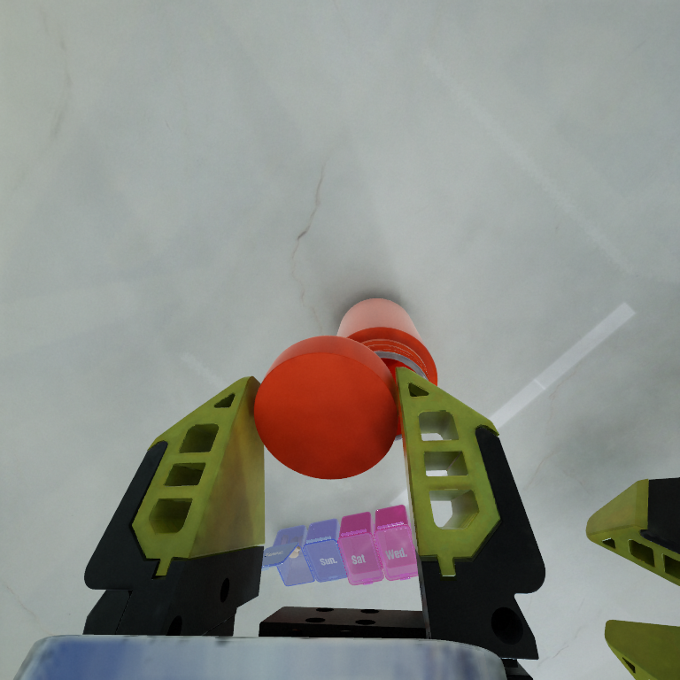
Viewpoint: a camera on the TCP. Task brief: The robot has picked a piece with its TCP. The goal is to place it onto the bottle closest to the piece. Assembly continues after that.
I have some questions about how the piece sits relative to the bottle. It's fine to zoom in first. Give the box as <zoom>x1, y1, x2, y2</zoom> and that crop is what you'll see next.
<zoom>190, 210, 500, 520</zoom>
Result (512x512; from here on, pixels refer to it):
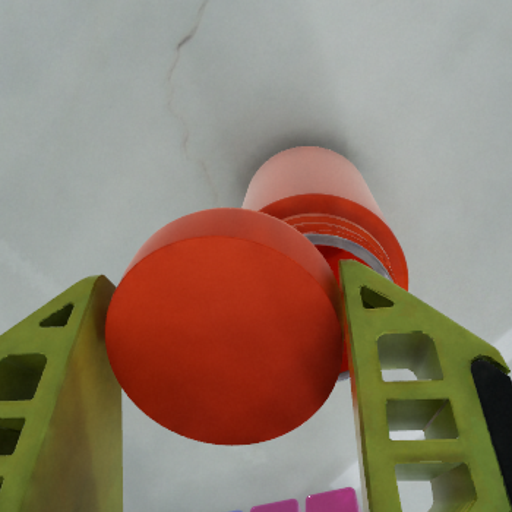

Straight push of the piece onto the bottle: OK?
No. Tilt the piece's back end 3° toward the viewer, pivoting on its leading end. Shift the piece 20.5 mm to the right and 3.7 mm away from the viewer. Then push it straight on.
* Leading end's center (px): [232, 306]
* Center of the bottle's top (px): [315, 313]
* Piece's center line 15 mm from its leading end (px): [223, 339]
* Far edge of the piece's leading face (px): [228, 394]
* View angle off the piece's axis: 29°
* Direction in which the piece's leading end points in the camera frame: [0.10, -0.33, 0.94]
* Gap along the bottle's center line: 8.3 mm
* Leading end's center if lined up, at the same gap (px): [316, 328]
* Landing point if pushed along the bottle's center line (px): [235, 292]
